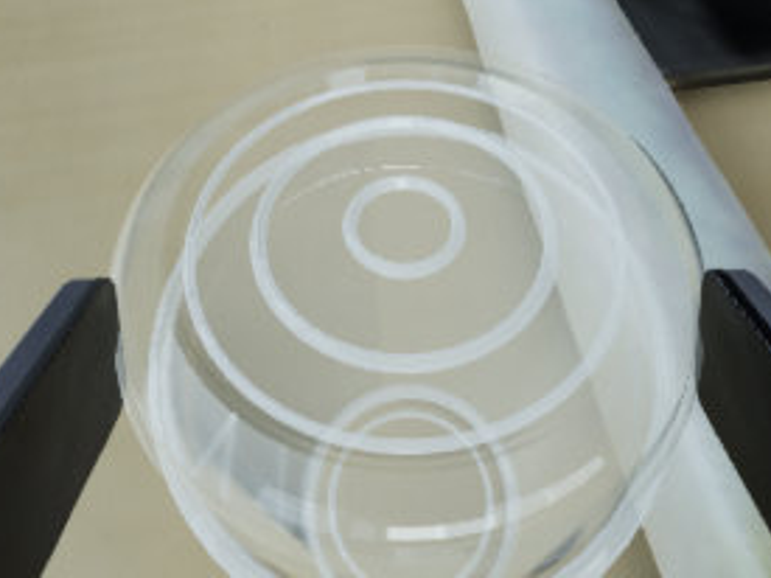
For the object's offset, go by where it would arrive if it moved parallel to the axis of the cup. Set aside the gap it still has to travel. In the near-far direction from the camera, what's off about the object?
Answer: It's too far from the camera.

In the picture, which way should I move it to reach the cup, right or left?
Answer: right

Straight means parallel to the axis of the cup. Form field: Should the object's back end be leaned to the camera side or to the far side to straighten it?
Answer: The back end should be leaned 6° to the camera side.

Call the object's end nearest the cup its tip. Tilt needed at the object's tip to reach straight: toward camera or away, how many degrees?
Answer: Away, 6°

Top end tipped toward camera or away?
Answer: away
